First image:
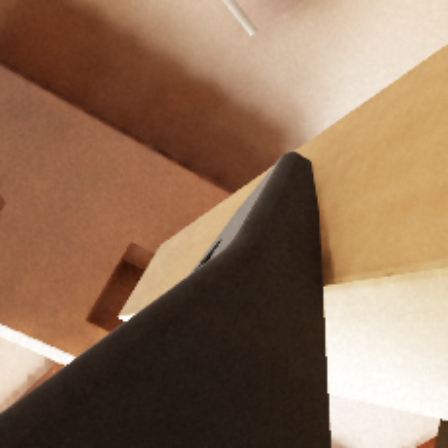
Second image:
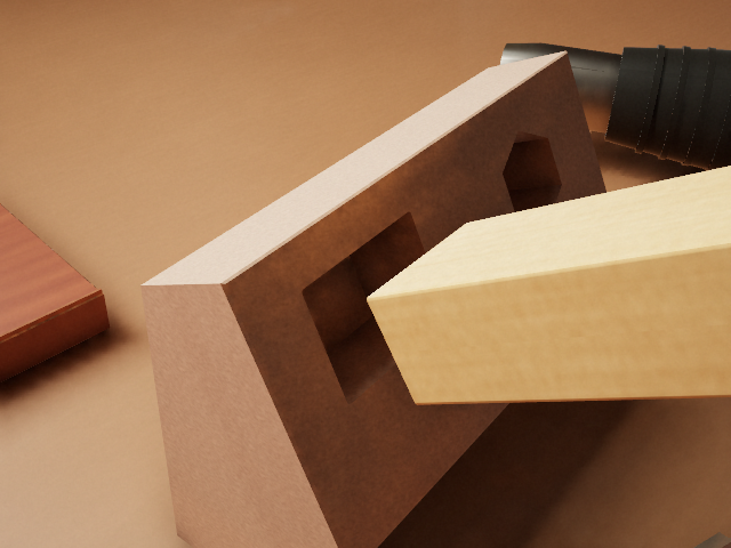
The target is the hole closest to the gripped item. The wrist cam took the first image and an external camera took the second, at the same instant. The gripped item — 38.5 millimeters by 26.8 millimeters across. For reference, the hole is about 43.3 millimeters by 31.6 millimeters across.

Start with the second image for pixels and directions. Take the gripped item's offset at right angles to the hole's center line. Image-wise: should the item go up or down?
Up
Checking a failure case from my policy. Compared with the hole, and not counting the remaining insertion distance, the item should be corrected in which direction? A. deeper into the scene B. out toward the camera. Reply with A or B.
A
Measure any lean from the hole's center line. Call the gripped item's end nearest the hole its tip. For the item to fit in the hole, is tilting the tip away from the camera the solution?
No
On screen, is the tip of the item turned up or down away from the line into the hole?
down
